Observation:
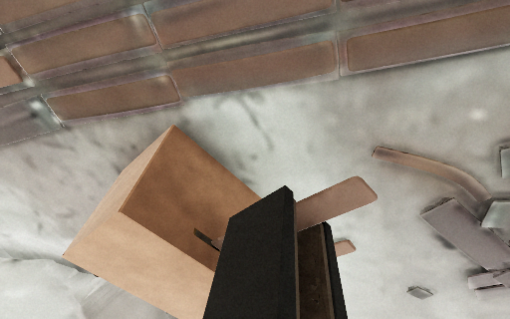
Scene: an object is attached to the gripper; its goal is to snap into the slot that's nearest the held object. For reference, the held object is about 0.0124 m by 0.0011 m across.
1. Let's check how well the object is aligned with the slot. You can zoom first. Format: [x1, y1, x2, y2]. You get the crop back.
[170, 200, 270, 300]
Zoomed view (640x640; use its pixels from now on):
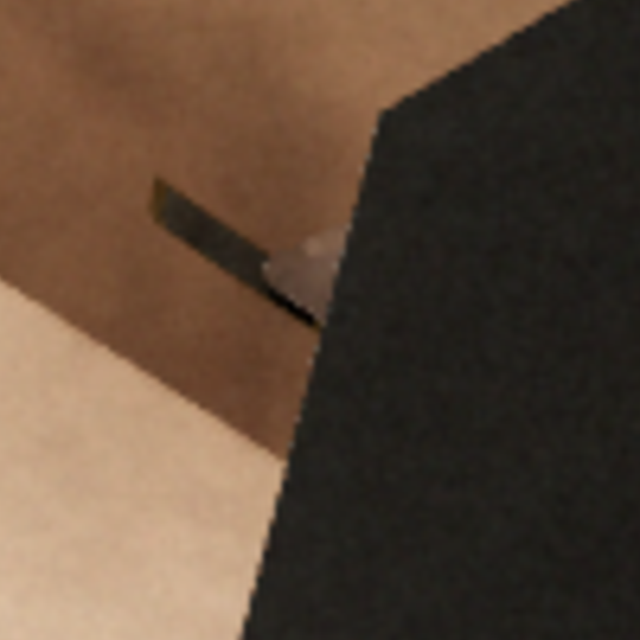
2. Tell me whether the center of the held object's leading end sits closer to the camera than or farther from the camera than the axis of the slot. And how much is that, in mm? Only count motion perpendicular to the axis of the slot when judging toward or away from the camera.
Farther, 1.9 mm
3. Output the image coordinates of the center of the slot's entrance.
(244, 260)
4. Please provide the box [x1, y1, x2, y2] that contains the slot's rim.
[163, 185, 324, 322]
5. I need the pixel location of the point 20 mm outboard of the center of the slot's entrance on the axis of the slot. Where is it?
(463, 144)
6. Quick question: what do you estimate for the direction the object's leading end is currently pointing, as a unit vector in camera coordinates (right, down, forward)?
[-0.72, 0.44, 0.54]
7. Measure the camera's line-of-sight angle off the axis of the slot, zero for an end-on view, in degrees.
45°
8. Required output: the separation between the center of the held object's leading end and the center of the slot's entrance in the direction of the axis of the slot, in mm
2.2 mm
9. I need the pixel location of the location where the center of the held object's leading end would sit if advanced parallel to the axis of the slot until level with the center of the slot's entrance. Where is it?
(299, 331)
